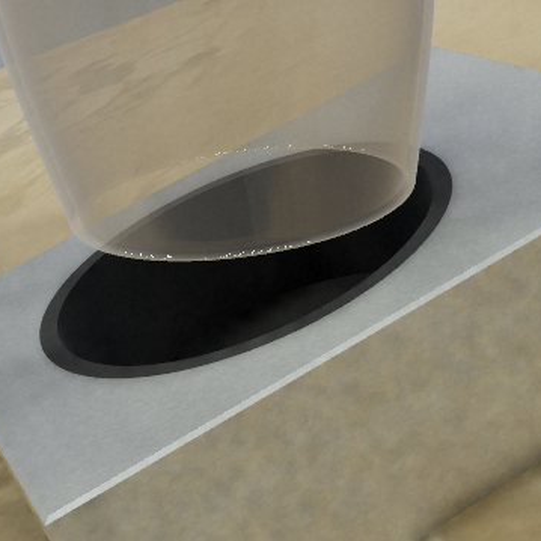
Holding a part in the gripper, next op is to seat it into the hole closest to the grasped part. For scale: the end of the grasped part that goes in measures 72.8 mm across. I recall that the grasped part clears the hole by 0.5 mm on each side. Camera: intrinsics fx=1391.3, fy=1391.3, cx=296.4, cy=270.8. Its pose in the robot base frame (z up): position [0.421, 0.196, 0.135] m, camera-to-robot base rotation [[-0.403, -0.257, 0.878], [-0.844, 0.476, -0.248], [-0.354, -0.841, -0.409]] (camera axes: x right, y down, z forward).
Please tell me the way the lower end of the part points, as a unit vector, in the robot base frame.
[0.02, 0.25, -0.97]
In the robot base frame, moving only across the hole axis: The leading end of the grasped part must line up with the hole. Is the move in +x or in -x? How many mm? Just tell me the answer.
+x, 3.6 mm
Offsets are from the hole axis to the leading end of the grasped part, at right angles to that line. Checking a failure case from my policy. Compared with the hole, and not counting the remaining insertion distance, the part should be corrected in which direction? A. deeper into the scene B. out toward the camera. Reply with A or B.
A
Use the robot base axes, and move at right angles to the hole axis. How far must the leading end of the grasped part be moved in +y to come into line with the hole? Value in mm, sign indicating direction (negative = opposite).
3.0
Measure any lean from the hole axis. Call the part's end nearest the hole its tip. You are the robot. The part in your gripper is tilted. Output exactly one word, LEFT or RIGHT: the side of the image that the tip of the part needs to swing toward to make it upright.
RIGHT
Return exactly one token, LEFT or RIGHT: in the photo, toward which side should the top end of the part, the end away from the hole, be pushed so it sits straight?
LEFT
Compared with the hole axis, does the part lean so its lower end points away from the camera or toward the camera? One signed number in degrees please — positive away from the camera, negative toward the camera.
-2
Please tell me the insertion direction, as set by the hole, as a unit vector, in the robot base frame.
[0.00, 0.00, -1.00]
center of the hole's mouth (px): [241, 248]
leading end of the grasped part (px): [243, 199]
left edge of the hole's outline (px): [57, 328]
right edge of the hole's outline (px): [425, 169]
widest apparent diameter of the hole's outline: 403 px
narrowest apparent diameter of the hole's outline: 155 px
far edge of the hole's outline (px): [216, 186]
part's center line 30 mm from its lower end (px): [219, 34]
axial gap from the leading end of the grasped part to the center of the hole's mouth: 9.8 mm
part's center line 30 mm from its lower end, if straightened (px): [178, 47]
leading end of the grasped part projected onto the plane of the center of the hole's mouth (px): [263, 245]
